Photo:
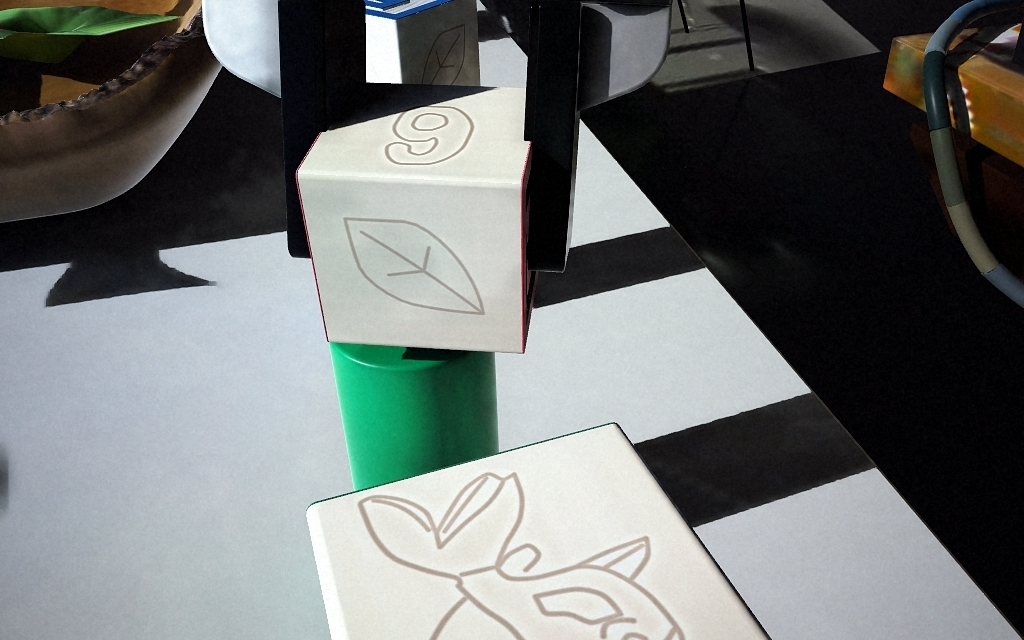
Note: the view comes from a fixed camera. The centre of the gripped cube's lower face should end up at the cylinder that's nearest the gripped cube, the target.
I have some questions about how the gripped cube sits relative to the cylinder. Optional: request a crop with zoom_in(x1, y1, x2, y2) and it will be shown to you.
zoom_in(190, 0, 680, 490)
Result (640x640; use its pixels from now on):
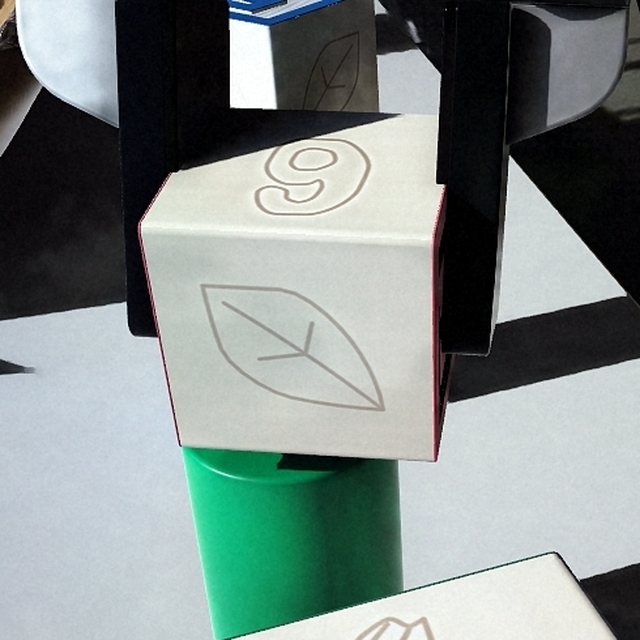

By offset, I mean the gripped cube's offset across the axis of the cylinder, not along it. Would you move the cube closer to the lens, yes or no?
No

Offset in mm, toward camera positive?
4.6 mm

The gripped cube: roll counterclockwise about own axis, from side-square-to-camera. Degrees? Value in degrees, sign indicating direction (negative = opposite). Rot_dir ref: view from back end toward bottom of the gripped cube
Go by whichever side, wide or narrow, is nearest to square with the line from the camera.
-13

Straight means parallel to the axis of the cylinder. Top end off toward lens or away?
toward

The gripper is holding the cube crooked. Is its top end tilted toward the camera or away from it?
toward

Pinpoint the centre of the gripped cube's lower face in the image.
(329, 382)

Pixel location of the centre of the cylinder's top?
(288, 413)

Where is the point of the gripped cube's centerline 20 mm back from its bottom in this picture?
(319, 243)

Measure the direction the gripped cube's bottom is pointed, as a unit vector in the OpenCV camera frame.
[0.01, 0.78, 0.63]

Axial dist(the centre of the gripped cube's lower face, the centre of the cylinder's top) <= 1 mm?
No

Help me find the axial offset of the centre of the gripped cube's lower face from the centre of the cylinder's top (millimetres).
7.2 mm

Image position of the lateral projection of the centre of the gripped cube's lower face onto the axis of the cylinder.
(283, 367)

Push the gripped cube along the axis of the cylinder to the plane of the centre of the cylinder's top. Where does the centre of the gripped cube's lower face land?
(333, 429)
